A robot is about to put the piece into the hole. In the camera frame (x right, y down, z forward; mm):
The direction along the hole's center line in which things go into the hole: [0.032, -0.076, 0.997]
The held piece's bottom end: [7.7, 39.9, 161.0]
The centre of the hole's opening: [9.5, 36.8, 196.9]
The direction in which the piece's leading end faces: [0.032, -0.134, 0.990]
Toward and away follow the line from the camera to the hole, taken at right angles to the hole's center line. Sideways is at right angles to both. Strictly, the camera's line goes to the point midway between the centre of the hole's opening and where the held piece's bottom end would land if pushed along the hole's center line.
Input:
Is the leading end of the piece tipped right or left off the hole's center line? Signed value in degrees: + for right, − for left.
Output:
0
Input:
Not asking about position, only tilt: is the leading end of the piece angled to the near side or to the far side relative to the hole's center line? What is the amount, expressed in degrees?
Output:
near side, 3°
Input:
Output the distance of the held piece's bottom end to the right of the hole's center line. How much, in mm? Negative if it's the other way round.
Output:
-1
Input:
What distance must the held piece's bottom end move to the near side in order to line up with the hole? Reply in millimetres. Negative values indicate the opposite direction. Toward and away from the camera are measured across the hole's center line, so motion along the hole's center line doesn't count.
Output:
0
